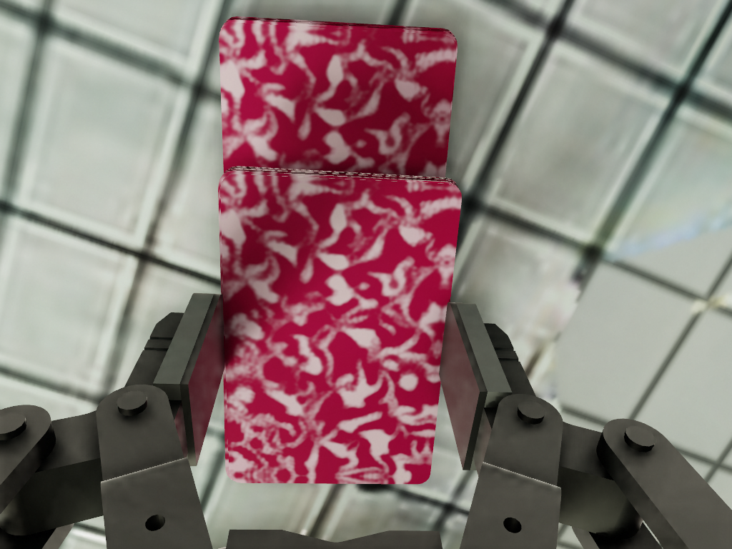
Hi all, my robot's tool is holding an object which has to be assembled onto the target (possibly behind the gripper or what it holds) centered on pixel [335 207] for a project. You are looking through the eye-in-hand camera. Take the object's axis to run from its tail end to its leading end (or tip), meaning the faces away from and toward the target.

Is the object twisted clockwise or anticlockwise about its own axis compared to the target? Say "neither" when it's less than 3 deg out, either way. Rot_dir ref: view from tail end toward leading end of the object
neither
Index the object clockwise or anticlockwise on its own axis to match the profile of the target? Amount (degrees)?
Anticlockwise, 1 deg
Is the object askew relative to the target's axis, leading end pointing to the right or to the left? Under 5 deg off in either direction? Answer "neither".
neither
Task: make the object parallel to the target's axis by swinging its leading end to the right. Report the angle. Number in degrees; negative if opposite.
0
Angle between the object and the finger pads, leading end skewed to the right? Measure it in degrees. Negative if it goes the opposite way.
0
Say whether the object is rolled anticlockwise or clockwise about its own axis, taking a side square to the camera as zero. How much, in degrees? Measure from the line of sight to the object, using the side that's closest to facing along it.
Clockwise, 3 deg
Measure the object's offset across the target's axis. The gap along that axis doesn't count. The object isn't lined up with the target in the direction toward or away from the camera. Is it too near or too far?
Too far
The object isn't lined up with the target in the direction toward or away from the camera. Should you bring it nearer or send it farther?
Nearer
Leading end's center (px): (334, 336)
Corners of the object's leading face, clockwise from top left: (222, 165), (459, 178), (424, 473), (228, 470)
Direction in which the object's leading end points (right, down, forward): [-0.06, -0.34, 0.94]
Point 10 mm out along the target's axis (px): (335, 215)
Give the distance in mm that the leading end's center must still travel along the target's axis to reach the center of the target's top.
Hard to tell from nearly end-on: about 4 to 20 mm. A side view would help.
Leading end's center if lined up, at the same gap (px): (335, 215)
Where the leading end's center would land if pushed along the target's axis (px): (334, 321)
